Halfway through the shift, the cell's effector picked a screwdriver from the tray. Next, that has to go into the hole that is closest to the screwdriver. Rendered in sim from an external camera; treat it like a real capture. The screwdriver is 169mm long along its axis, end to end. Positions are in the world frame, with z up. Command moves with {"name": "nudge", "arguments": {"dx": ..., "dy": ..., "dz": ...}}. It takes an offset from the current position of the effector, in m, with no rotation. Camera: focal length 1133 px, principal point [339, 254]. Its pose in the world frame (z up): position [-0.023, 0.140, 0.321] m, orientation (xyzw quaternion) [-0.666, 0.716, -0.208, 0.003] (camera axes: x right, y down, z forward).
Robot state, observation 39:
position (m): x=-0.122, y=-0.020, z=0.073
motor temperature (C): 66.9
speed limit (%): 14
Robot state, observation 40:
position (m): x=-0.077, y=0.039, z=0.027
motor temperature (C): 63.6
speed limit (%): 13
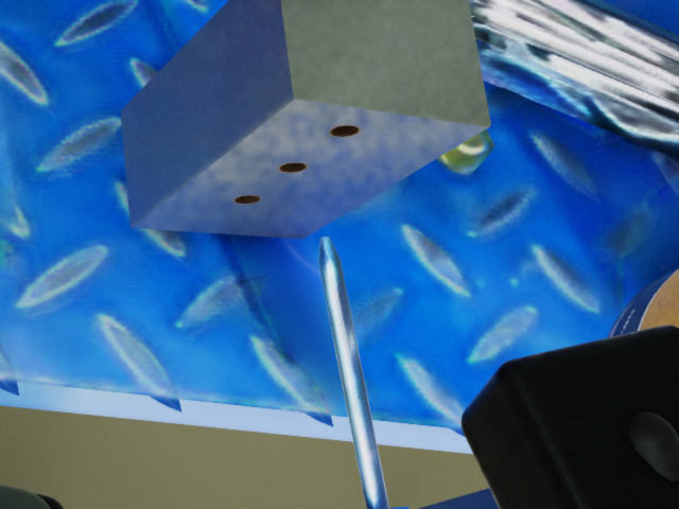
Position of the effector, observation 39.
x=-0.122, y=-0.020, z=0.073
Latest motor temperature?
63.6 C
